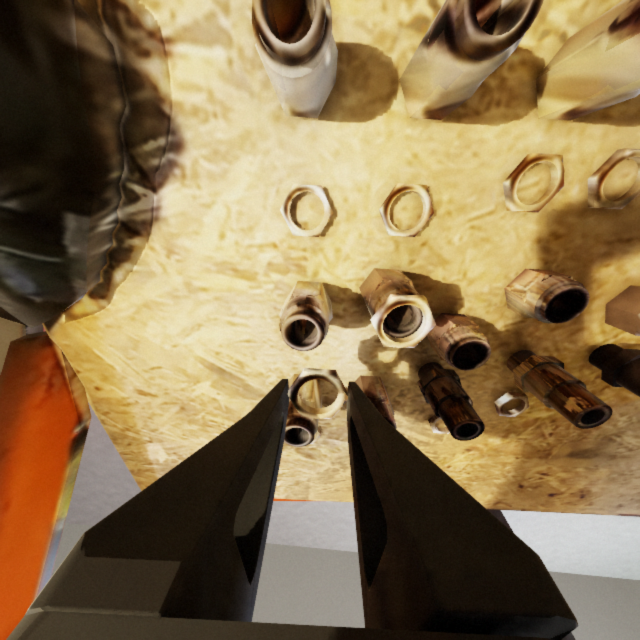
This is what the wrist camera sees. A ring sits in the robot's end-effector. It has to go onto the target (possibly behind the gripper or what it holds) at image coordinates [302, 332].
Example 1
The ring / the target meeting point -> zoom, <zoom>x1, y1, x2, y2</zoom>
<zoom>250, 290, 410, 450</zoom>
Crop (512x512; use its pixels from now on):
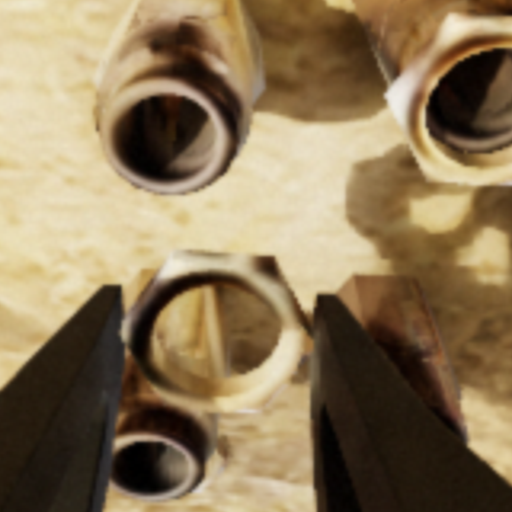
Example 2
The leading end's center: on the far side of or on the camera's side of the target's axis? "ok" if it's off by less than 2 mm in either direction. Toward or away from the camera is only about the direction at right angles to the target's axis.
far side
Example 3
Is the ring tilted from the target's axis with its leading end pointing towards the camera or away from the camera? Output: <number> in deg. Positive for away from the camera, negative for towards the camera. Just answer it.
7
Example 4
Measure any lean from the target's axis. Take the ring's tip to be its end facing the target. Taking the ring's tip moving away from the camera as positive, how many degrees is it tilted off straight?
7°
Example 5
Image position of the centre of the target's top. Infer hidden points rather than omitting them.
(169, 137)
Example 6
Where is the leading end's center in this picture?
(218, 326)
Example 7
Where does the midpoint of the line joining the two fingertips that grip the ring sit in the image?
(218, 321)
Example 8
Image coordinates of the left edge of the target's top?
(98, 130)
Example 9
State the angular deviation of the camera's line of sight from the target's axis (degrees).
30°
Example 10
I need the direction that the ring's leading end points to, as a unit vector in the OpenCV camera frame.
[0.02, -0.32, 0.95]
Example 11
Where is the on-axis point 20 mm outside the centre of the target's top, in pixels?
(154, 214)
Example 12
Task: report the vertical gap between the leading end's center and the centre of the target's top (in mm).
12.9 mm
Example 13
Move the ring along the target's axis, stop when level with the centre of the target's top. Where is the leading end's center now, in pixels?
(220, 270)
